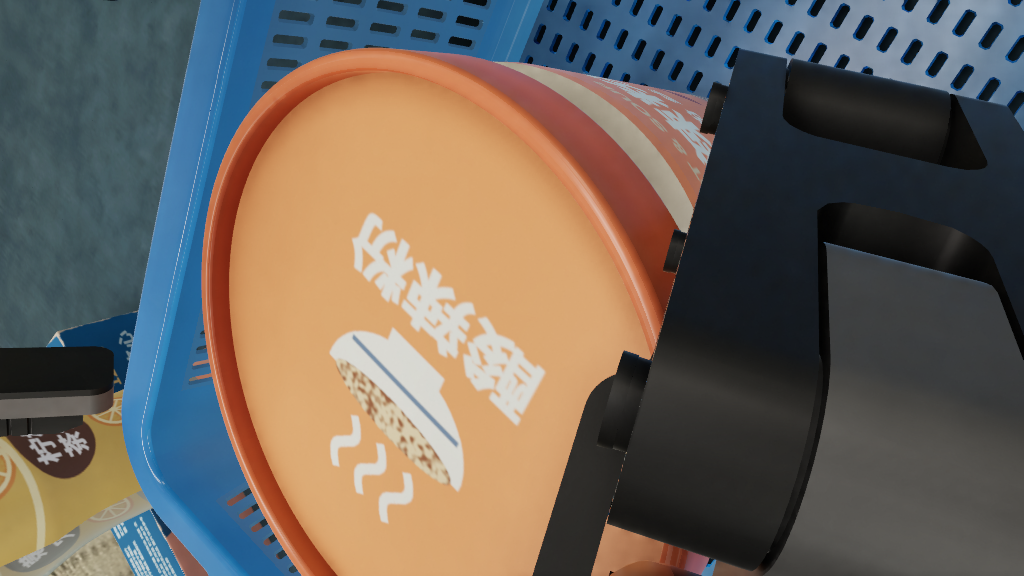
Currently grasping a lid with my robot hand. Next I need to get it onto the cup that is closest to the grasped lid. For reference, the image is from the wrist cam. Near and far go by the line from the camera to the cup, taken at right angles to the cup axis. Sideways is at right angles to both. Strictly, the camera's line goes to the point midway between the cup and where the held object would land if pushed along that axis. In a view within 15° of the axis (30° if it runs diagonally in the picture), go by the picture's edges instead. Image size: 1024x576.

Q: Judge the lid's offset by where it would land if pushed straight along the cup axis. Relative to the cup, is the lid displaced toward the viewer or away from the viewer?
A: Toward the viewer

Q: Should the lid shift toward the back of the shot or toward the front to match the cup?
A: Toward the back

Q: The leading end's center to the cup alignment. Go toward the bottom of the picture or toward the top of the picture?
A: Up

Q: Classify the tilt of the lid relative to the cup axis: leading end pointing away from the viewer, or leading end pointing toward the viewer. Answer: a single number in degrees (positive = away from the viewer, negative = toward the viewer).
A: -5

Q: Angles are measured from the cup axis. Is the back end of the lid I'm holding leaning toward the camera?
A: No.

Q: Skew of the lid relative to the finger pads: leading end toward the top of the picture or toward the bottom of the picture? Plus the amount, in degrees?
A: 1° down
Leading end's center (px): (448, 369)
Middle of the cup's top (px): (494, 304)
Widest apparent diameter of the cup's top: 477 px
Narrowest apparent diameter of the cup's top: 377 px
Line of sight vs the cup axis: 39°
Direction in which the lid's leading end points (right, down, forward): [0.63, -0.22, 0.74]
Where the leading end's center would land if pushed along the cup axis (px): (543, 324)
